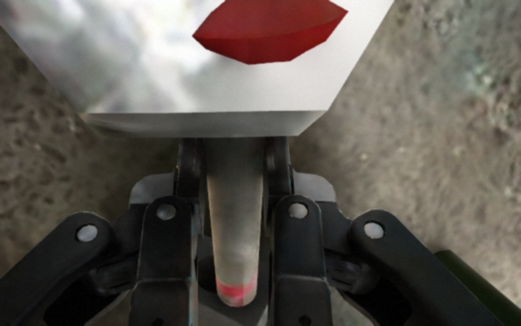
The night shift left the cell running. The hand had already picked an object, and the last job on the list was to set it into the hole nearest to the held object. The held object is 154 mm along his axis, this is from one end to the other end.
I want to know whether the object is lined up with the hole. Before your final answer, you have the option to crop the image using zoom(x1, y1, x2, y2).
zoom(140, 166, 300, 326)
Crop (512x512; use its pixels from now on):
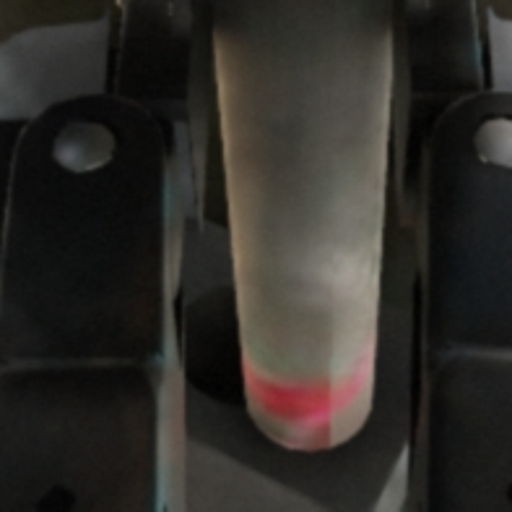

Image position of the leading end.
[309, 394]

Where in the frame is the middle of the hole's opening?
[244, 343]

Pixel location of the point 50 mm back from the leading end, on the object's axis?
[301, 181]

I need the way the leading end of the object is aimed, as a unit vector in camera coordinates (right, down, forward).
[-0.02, 0.74, 0.68]

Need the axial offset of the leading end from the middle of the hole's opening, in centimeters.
0.10 cm

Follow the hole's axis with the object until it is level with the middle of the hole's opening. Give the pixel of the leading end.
[308, 397]

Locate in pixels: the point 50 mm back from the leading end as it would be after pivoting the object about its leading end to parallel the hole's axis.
[344, 176]

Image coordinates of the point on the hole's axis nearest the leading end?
[244, 339]

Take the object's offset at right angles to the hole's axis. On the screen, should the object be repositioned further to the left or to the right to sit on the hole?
It should be repositioned further to the left.

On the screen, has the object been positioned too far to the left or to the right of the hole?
It has been positioned too far to the right.

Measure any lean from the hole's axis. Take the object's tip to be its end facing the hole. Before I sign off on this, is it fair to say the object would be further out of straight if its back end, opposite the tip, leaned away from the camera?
No

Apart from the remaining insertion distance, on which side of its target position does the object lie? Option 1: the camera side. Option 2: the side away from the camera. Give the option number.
1

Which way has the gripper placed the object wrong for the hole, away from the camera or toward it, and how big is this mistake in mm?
Toward the camera, 8.1 mm.
